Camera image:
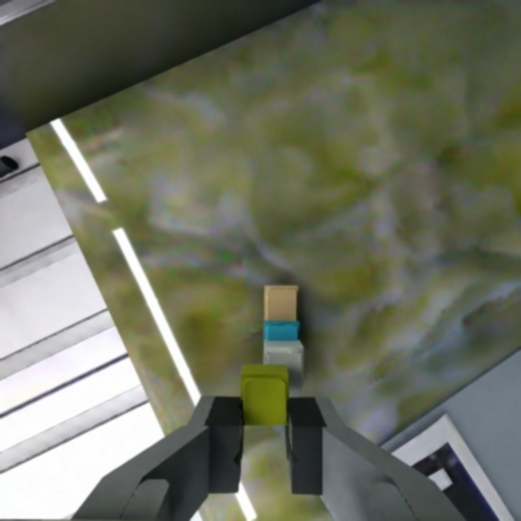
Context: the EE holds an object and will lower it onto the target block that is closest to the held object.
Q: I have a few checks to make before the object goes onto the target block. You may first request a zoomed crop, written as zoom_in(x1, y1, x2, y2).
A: zoom_in(200, 310, 350, 460)
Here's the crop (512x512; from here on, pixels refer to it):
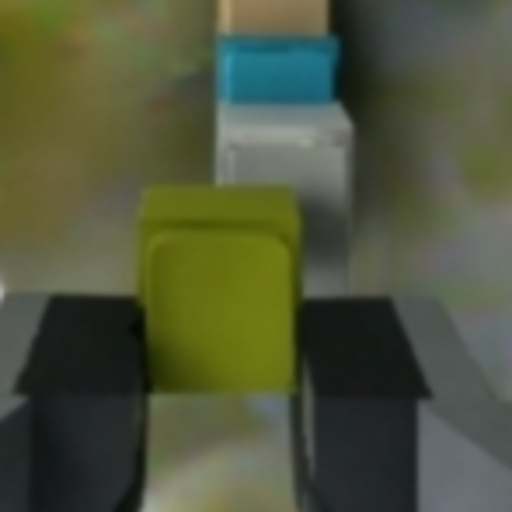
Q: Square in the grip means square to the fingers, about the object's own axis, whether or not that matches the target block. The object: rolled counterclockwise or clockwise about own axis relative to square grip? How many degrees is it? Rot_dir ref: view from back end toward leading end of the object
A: Counterclockwise, 1 degree
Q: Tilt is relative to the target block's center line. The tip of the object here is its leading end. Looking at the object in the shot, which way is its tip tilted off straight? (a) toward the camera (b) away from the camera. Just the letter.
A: b
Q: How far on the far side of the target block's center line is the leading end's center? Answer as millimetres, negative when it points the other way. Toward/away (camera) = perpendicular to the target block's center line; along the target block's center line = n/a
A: -1.2
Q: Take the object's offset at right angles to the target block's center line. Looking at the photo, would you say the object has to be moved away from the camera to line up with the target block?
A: Yes
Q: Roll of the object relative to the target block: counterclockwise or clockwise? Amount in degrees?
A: Counterclockwise, 1 degree
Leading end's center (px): (218, 261)
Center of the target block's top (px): (288, 237)
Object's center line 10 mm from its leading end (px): (220, 307)
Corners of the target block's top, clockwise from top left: (229, 140), (348, 141), (347, 334), (227, 333)
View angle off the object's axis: 22 degrees
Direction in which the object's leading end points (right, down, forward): [0.00, 0.12, 0.99]
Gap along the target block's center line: 5.5 mm
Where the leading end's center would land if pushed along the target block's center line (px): (217, 236)
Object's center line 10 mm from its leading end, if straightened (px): (220, 317)
